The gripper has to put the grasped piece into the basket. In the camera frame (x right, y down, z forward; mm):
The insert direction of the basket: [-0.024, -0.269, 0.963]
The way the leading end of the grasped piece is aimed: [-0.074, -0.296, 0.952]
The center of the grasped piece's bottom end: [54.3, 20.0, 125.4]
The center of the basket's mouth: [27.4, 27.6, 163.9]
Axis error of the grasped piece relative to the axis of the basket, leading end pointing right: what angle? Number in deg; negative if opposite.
-3

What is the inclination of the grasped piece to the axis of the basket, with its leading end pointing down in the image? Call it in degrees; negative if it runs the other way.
-2

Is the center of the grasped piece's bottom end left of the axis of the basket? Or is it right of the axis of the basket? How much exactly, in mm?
Right, 26 mm

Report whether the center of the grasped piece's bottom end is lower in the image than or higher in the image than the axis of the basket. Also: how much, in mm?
Higher, 18 mm
